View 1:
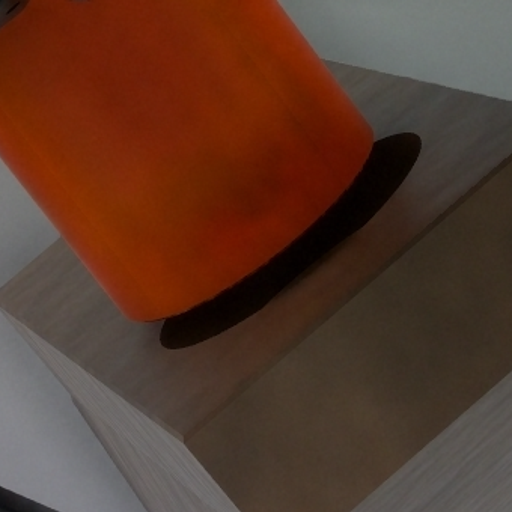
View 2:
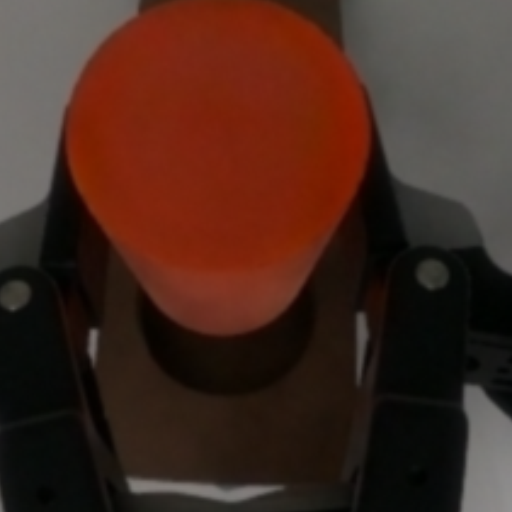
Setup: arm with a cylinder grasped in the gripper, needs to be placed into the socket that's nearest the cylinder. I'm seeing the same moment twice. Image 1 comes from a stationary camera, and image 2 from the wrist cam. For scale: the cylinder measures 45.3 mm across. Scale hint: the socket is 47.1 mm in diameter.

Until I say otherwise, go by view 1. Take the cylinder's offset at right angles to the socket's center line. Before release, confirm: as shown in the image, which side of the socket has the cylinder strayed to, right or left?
Left
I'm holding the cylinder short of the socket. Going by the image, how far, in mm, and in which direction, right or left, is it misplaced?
3.0 mm, left
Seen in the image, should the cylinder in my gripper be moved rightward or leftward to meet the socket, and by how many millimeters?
Rightward, 3.0 mm
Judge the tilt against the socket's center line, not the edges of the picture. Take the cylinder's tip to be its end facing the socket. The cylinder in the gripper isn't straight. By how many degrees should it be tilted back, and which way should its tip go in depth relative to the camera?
4°, tip toward the camera
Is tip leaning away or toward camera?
away
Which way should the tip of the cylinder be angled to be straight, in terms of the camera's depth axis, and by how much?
Toward the camera, 4°
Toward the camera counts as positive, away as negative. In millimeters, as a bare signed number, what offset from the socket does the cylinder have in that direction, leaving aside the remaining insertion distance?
-14.2
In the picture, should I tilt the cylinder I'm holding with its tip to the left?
No
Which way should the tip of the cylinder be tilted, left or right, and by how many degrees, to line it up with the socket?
Right, 2 degrees
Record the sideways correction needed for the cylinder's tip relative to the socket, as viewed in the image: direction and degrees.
Right, 2°
